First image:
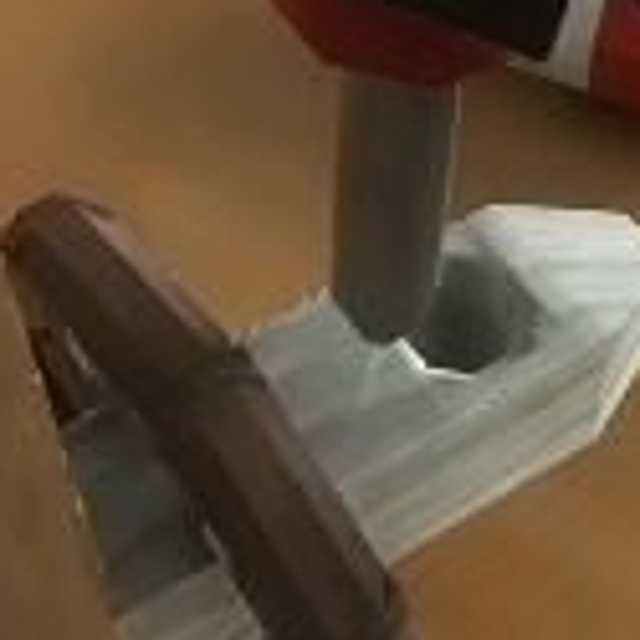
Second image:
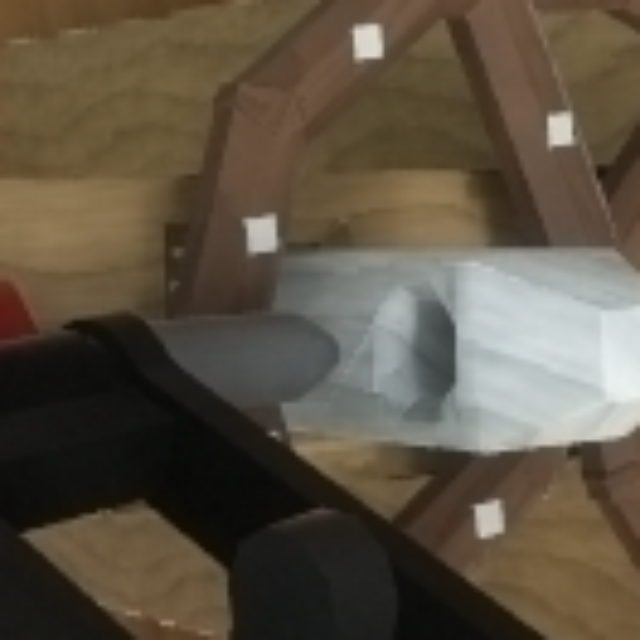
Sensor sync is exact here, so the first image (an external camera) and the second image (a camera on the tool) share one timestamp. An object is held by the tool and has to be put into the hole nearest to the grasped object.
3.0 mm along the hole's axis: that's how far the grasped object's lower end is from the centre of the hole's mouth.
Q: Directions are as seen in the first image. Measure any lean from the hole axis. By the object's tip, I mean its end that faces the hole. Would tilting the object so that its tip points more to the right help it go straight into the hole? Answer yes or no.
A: yes

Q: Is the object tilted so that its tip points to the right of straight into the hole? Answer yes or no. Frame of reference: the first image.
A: no

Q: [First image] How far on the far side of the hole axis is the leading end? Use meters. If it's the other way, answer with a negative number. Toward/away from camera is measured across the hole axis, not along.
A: -0.003

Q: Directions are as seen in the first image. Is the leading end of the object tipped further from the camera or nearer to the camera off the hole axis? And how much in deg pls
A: nearer, 2.5°

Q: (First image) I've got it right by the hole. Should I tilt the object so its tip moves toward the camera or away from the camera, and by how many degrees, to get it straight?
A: Tip away from the camera, 2.5°
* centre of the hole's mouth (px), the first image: (459,315)
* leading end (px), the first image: (380,331)
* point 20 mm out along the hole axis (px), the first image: (463,100)
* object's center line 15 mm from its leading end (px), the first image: (394,162)
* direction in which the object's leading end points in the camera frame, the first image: [-0.18, 0.58, 0.80]
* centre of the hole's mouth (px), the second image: (414,350)
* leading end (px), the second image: (331,351)
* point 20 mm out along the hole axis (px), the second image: (162,370)
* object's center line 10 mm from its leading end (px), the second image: (216,362)
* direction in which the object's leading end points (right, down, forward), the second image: [0.76, 0.04, 0.65]
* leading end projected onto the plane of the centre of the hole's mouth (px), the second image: (366,349)
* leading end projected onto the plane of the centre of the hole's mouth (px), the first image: (382,359)

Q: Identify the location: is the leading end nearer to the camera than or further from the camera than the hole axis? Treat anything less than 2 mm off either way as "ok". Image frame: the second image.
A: further
